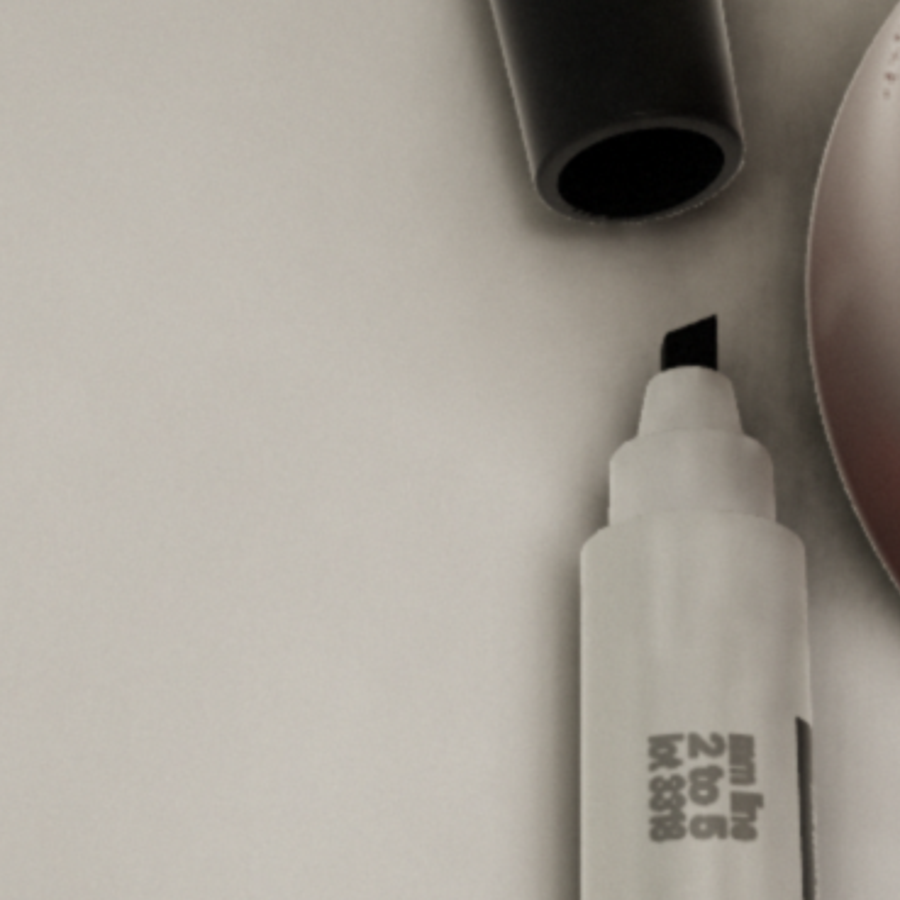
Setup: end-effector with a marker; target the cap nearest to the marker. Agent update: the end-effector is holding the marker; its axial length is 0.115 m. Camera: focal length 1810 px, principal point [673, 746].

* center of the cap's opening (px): [640, 172]
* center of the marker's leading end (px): [694, 321]
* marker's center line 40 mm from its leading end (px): [705, 822]
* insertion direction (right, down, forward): [-0.17, -0.97, 0.20]
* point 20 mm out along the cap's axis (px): [685, 411]
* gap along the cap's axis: 12.3 mm
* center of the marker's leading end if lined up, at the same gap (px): [667, 317]
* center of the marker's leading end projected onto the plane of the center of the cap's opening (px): [666, 177]
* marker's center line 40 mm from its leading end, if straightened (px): [790, 824]

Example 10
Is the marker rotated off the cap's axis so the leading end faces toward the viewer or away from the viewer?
away

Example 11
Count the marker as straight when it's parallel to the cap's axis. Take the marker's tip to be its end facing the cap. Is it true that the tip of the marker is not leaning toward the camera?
Yes

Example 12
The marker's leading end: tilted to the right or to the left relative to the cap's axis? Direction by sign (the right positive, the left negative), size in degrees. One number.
8

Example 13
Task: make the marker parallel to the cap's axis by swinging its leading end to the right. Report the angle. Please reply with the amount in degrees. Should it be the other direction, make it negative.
-8

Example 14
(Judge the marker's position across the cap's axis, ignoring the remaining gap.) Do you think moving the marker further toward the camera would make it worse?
No

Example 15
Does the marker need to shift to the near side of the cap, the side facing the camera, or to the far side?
near
